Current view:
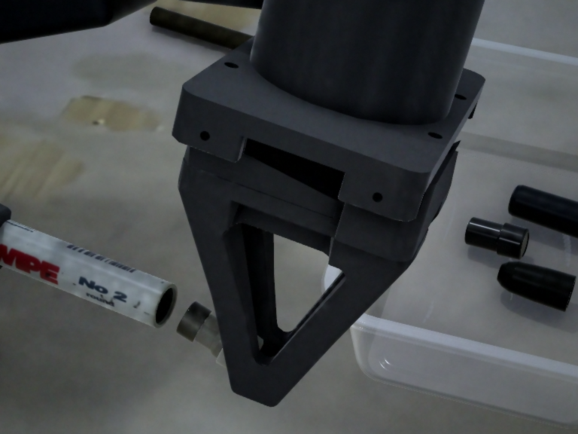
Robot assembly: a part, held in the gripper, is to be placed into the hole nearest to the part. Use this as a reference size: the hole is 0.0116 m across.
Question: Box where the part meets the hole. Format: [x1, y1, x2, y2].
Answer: [140, 270, 240, 370]
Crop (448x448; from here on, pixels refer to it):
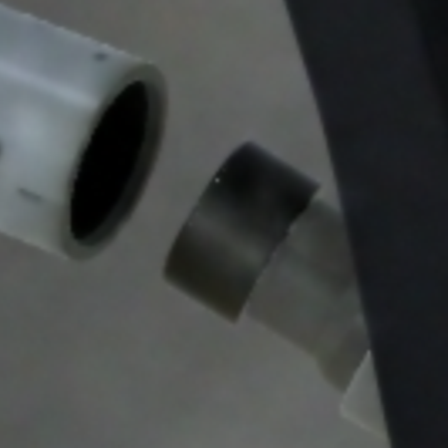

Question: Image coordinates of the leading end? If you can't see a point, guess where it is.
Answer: [203, 208]

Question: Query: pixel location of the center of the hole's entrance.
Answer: [116, 163]

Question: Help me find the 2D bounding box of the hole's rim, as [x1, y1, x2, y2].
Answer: [70, 80, 160, 246]

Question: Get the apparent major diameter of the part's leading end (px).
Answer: 170

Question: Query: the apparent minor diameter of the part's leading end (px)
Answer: 20

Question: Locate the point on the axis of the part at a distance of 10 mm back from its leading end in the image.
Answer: [327, 284]

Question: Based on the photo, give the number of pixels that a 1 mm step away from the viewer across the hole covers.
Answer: 5.4

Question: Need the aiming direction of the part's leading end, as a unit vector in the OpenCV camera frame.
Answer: [-0.85, -0.51, 0.09]

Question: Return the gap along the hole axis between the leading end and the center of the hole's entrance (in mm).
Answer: 6.0

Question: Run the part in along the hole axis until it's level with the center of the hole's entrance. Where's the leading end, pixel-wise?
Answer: [128, 178]

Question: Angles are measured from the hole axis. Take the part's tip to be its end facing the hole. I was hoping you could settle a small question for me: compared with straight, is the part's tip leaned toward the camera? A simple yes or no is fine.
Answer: Yes

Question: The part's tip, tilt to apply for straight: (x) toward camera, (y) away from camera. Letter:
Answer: y

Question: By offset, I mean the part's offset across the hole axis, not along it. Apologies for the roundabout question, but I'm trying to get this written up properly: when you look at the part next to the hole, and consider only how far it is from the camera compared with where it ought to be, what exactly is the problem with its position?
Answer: It's too far from the camera

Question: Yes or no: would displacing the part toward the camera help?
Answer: Yes

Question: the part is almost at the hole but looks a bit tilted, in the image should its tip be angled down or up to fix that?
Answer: its tip should be angled down.

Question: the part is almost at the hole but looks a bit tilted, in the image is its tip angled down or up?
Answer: its tip is angled up.

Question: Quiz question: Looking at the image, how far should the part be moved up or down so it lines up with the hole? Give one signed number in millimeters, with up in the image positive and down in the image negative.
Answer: +0.7 mm

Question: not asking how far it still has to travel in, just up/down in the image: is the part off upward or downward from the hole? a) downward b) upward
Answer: a
